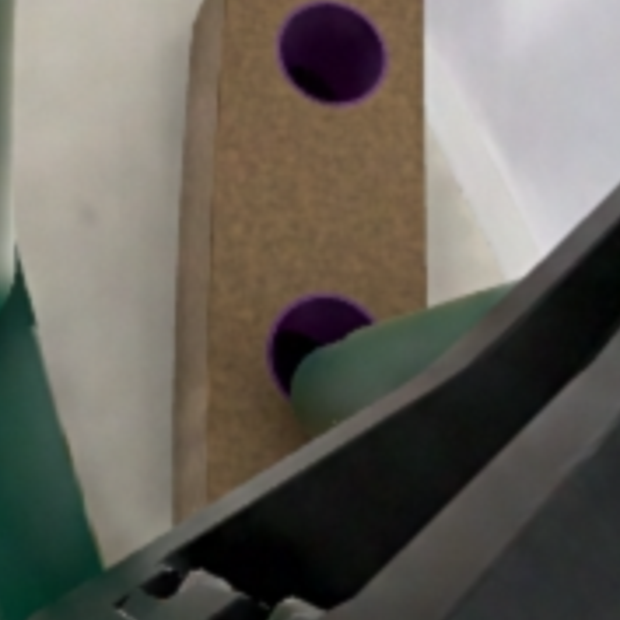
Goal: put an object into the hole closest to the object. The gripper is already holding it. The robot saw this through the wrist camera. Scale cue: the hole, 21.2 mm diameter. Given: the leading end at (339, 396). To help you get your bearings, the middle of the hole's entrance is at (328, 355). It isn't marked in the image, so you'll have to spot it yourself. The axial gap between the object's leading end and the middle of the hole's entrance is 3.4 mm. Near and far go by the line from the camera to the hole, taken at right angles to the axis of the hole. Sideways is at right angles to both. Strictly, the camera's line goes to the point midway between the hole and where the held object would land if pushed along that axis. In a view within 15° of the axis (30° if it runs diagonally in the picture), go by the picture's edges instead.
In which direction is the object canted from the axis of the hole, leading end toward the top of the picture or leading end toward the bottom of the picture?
Up

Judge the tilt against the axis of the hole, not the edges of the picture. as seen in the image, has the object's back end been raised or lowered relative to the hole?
it's been lowered.

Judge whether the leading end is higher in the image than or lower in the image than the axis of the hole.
Lower

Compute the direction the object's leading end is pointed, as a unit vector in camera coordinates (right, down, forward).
[-0.53, 0.19, 0.83]

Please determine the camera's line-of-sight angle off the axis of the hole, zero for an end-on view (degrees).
19

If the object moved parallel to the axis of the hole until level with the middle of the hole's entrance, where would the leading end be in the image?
(333, 398)

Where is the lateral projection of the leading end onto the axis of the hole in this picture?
(333, 351)

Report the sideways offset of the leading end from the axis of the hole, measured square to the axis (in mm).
8.0
